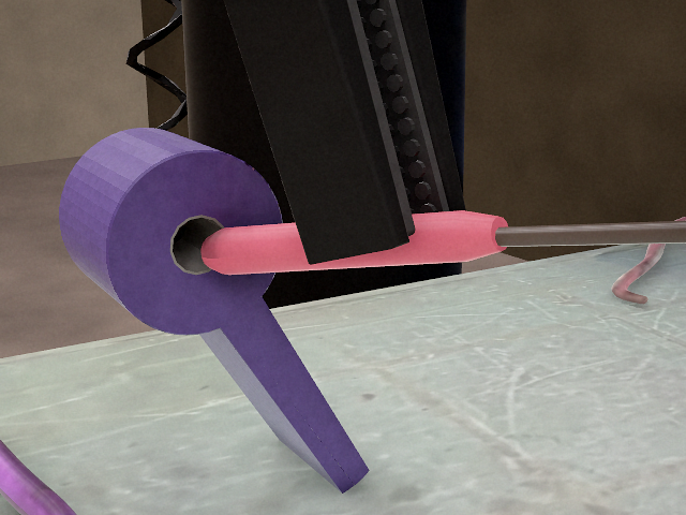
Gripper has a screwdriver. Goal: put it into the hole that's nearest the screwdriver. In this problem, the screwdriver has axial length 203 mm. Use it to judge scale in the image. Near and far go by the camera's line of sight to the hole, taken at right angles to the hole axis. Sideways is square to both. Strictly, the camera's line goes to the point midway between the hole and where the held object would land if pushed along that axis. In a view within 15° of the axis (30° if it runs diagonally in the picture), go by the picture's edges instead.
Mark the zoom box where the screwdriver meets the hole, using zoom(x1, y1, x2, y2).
zoom(120, 170, 350, 400)
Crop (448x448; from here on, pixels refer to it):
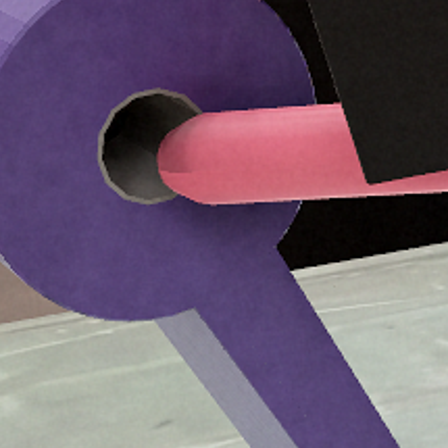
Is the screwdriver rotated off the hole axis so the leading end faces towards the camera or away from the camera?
towards
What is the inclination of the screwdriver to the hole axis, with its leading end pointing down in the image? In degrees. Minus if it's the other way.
22
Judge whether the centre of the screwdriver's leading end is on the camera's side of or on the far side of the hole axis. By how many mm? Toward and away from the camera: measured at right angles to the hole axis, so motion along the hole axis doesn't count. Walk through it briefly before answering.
Leading end at (180, 160), hole at (154, 146)
Gap along the axis ≈ 1.4 mm
Pushed straight in, it lands at (175, 157)
Its miss has a component of 23.9 px away from the camera
Scale that way ≈ 8.15 px/mm
Offset = 23.9 / 8.15 = 2.9 mm
=> 2.9 mm to the far side
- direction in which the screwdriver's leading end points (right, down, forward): [-0.75, 0.03, 0.66]
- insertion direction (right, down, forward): [-0.49, -0.23, 0.84]
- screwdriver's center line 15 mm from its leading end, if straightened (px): (236, 193)
